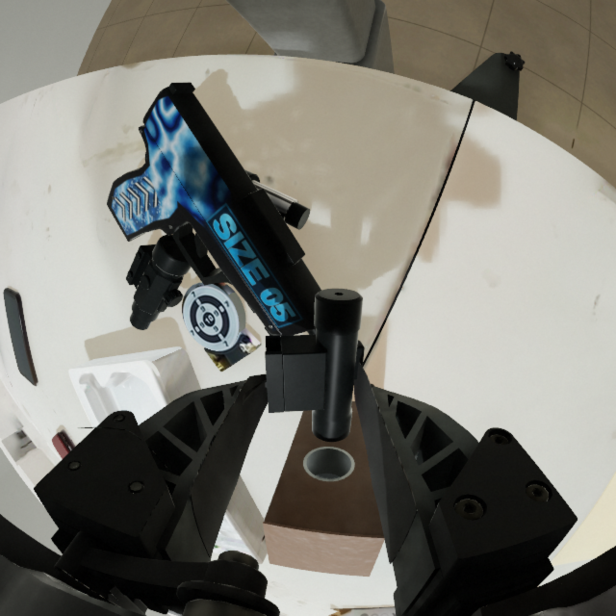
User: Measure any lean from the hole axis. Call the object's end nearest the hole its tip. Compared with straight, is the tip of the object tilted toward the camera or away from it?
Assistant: The tip is tilted 4° away from the camera.

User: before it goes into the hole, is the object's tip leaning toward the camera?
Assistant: no

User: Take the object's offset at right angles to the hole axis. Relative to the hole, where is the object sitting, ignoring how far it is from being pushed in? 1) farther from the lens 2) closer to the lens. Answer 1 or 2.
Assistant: 1

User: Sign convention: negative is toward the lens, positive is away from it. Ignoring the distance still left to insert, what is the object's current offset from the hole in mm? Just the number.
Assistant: 4.3
